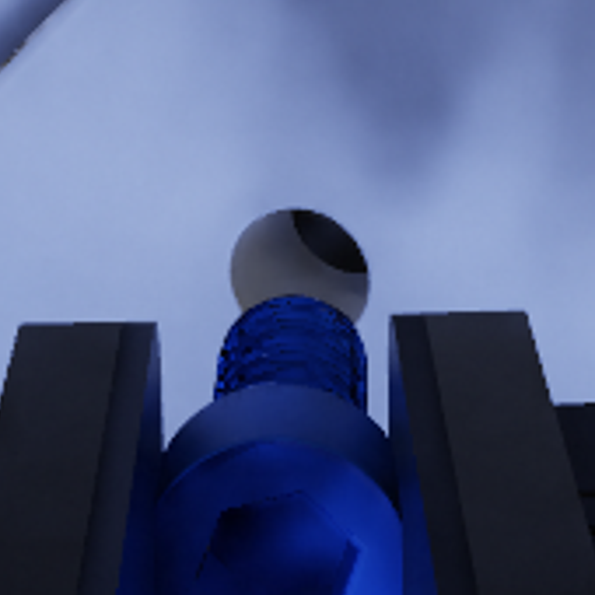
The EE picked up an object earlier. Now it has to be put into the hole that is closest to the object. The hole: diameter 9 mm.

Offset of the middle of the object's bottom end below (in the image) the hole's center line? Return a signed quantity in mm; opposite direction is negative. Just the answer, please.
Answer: -2.6
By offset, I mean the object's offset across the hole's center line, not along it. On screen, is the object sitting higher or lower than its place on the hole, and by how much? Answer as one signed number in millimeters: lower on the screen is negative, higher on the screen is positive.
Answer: +2.6 mm
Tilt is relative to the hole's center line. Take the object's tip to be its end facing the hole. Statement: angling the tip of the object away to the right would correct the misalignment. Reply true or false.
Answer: true
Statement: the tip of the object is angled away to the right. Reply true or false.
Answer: false
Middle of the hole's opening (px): (298, 278)
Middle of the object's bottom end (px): (293, 362)
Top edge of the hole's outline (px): (298, 209)
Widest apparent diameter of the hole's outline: 143 px
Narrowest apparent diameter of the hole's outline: 128 px
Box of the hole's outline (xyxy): [231, 210, 367, 345]
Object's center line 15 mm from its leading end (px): (283, 463)
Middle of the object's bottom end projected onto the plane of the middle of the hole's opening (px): (382, 246)
